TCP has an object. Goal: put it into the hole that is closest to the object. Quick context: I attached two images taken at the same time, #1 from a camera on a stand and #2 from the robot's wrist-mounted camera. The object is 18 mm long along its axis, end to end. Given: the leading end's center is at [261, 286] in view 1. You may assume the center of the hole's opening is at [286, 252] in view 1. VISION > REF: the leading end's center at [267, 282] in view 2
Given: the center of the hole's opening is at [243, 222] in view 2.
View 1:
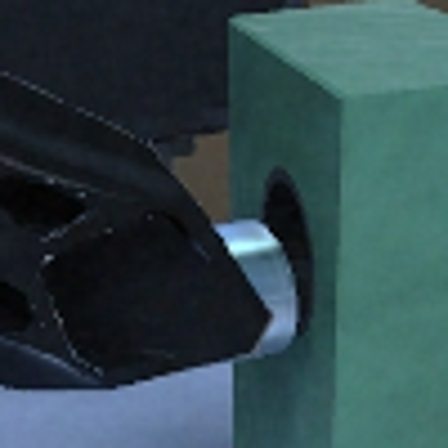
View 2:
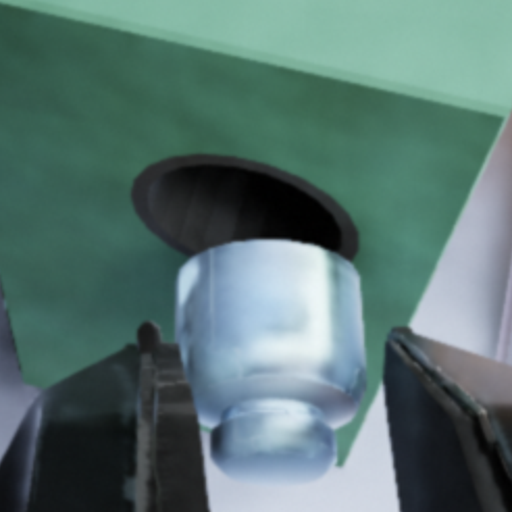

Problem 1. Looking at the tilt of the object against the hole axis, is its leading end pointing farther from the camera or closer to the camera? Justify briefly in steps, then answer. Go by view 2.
If it were straight, the object would be seen about 63° from end-on
It's seen about 62° from end-on
Its tail end leans 63 - 62 = 1° closer to the camera, so its leading end points farther from the camera
Answer: farther

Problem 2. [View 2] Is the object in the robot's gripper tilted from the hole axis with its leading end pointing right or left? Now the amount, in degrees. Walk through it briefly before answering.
Leading end at [267, 282]
10 mm back along its center line: [270, 380]
If it were straight, that would be at [243, 377]
The difference has a component of 27.4 px right
At about 11.12 px/mm, that's 27.4 / 11.12 = 2.5 mm
Its tail end leans asin(2.5 / 10) = 14° that way, so its leading end points left
Answer: 14° left

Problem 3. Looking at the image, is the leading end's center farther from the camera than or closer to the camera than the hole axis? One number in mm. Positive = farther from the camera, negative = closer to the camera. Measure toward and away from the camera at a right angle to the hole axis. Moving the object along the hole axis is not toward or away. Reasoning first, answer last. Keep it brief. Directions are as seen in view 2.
View 2: leading end at [267, 282], hole at [243, 222]
View 1: leading end at [261, 286], hole at [286, 252]
Let g be the gap along the axis, d the offset away from view 2's camera, and s the offset to the right in view 2
s ≈ 3.7 mm
In view 2 it looks 4.9 mm out along the axis: 0.87 g + 0.5 d - 0.01 s = 4.9
In view 1 it looks 3.9 mm across the axis (down is positive): 0.9 d + 0.45 s = 3.9
Solving: g = 4.2 mm, d = 2.5 mm
Answer: 2.5

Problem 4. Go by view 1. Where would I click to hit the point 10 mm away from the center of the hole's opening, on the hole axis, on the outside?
[209, 260]

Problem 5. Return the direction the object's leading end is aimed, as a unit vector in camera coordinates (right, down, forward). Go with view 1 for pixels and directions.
[0.95, -0.19, 0.25]

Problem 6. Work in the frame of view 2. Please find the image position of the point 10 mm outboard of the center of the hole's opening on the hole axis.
[218, 314]

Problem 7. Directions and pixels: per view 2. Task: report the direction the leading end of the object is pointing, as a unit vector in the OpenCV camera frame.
[0.01, -0.85, 0.53]

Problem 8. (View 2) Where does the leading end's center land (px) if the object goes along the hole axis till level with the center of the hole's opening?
[277, 244]

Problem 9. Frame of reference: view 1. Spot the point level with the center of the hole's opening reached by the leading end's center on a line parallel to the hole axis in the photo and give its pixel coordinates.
[294, 282]

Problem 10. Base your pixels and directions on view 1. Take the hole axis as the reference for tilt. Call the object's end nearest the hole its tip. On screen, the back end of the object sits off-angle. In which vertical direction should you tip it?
Up

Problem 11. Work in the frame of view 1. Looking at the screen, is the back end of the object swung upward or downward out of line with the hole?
downward
